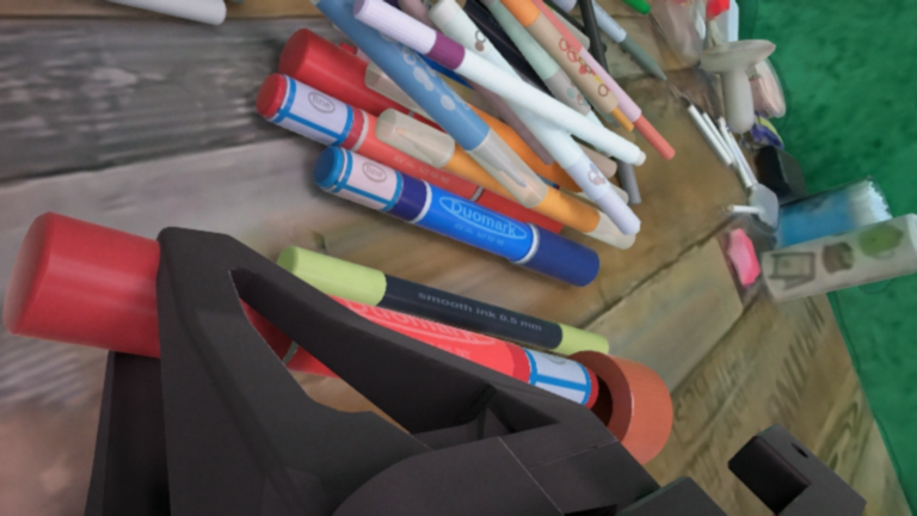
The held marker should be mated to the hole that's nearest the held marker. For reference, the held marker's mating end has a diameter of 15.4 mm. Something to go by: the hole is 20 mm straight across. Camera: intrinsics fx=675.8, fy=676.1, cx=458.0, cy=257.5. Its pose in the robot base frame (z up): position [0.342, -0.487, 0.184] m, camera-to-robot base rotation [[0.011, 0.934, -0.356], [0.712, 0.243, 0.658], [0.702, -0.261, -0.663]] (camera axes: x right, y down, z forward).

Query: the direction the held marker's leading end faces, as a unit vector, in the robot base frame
[0.01, 1.00, 0.00]
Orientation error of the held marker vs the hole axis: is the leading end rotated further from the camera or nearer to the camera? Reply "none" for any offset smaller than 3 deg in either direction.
none
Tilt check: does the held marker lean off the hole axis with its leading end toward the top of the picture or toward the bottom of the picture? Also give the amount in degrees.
down, 1 deg
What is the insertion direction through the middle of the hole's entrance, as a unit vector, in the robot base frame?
[0.00, 1.00, 0.00]
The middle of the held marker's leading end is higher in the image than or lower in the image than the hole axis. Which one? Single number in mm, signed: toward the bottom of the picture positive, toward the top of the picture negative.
-4.4
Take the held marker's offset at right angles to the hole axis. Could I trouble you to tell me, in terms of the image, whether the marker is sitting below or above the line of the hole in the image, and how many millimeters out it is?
Above, 4.4 mm
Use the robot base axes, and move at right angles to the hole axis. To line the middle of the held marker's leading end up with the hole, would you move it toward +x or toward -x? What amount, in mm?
+x, 4.3 mm
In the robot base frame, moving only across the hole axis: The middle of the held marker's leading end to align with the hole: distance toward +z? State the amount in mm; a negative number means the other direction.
-1.3
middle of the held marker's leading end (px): (580, 389)
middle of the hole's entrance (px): (583, 405)
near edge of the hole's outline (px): (612, 411)
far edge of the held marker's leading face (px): (562, 386)
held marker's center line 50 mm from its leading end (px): (460, 364)
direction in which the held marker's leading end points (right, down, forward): [0.71, 0.25, 0.65]
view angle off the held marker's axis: 37 deg
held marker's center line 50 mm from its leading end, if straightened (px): (461, 366)
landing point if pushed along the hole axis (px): (586, 390)
